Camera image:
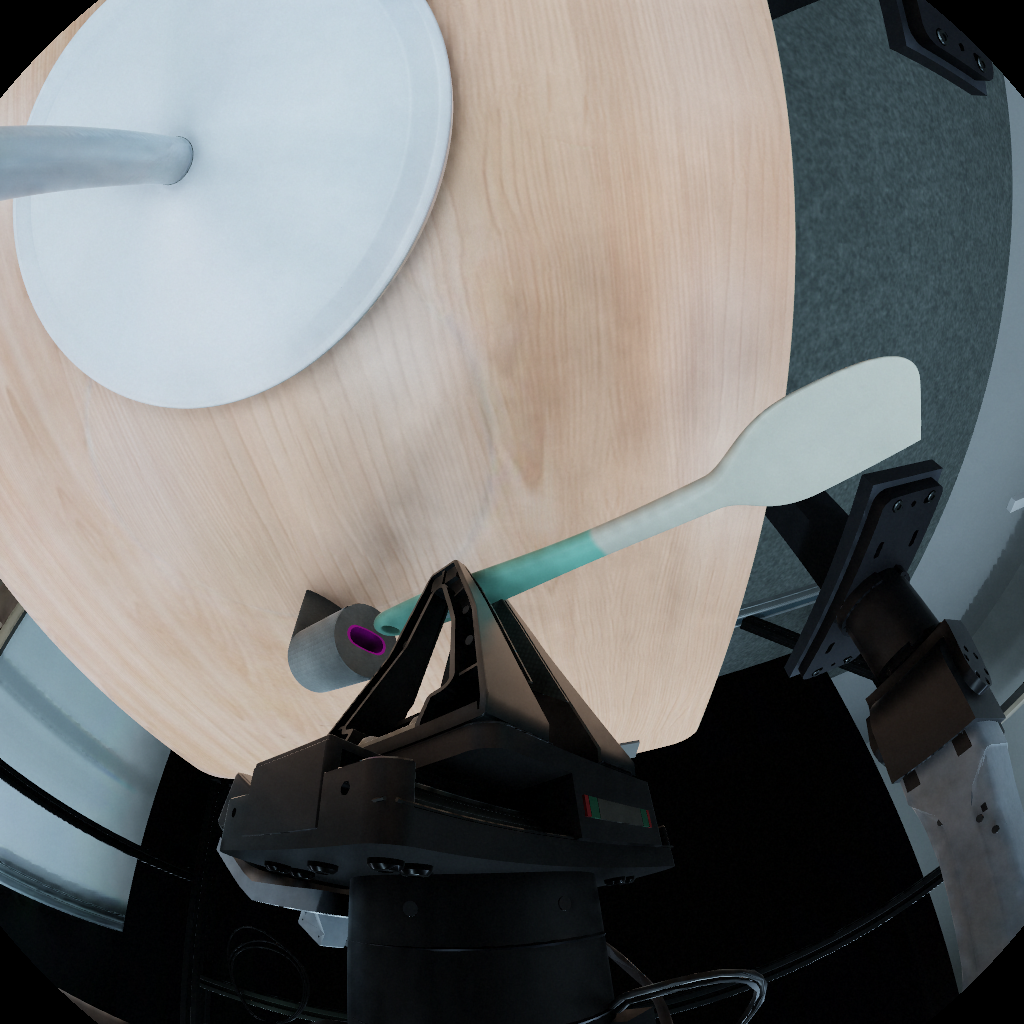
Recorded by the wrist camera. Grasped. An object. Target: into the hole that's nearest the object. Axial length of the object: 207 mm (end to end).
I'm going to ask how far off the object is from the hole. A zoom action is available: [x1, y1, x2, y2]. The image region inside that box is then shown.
[310, 580, 420, 690]
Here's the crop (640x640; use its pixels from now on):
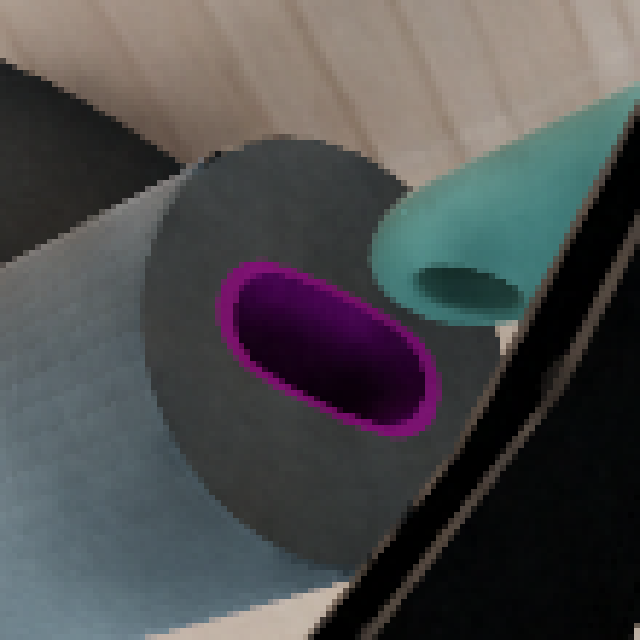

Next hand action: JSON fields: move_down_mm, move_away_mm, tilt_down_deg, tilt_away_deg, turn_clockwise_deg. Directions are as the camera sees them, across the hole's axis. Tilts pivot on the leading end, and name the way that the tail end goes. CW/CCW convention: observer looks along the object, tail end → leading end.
{"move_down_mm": 2.6, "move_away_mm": 2.5, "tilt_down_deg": -2, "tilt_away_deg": 0, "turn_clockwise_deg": 0}

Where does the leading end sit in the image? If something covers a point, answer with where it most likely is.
(405, 282)

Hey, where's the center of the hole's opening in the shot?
(331, 350)

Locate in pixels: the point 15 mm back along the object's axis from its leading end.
(535, 233)

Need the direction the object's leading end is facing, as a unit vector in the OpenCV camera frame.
[-0.78, 0.39, 0.48]

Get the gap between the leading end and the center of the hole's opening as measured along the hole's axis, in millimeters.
14.8 mm

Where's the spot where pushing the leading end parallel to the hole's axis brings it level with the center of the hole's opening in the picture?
(294, 329)

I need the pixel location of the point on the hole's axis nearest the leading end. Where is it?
(443, 304)
